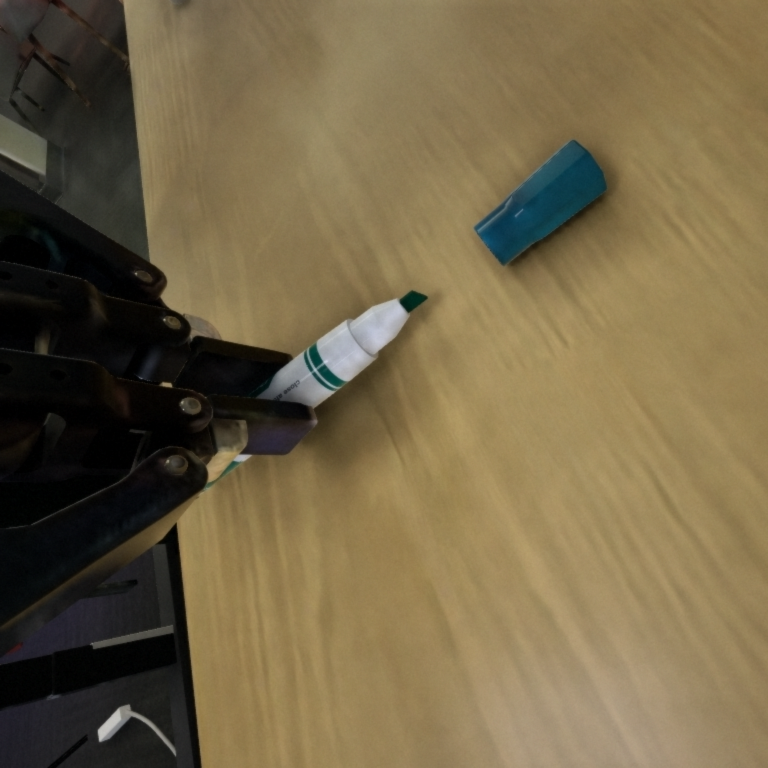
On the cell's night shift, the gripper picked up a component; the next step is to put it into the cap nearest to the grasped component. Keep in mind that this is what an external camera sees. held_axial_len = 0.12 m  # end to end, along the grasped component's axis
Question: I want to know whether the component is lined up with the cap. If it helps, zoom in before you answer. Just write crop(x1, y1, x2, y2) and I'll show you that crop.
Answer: crop(330, 160, 510, 340)
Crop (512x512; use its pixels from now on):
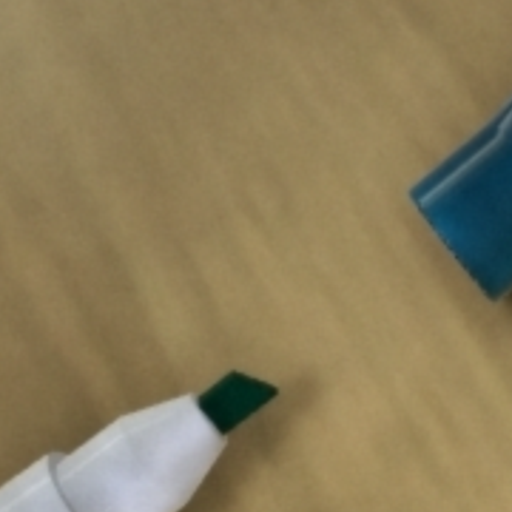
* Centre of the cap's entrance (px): [449, 248]
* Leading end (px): [270, 380]
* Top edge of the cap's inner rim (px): [410, 198]
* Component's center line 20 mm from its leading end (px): [128, 489]
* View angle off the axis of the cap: 89 deg
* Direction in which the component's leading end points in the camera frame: [0.77, -0.55, -0.32]
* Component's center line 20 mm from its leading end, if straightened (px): [133, 495]
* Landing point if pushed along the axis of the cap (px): [441, 238]
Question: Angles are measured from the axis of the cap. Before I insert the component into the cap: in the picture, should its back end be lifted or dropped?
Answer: Dropped
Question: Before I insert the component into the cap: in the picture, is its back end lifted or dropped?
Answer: Lifted
